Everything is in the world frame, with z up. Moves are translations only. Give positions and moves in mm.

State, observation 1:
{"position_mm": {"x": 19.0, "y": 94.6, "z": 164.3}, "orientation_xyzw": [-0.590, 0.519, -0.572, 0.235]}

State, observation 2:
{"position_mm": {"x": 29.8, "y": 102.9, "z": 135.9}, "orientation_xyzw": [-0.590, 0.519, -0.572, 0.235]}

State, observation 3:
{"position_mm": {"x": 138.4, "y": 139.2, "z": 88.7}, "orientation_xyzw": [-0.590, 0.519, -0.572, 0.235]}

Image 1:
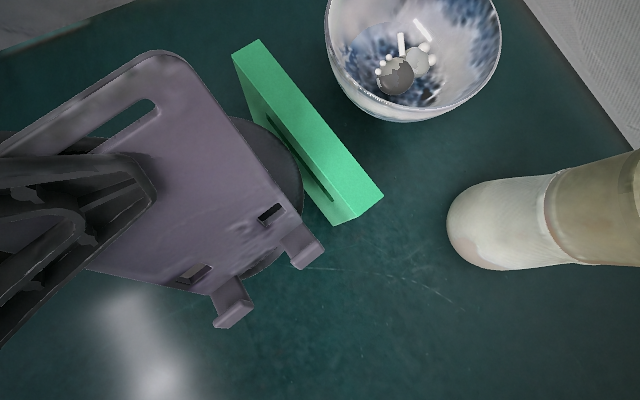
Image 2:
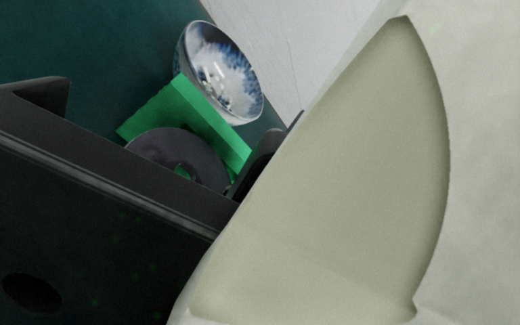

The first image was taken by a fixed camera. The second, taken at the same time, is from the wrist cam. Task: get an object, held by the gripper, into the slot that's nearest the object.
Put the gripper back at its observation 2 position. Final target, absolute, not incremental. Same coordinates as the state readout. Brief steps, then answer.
Now at {"x": 138.4, "y": 139.2, "z": 88.7}
Move by {"x": -108.6, "y": -36.3, "z": 47.2}
x: 138.4 - 108.6 = 29.8
y: 139.2 - 36.3 = 102.9
z: 88.7 + 47.2 = 135.9
=> {"x": 29.8, "y": 102.9, "z": 135.9}
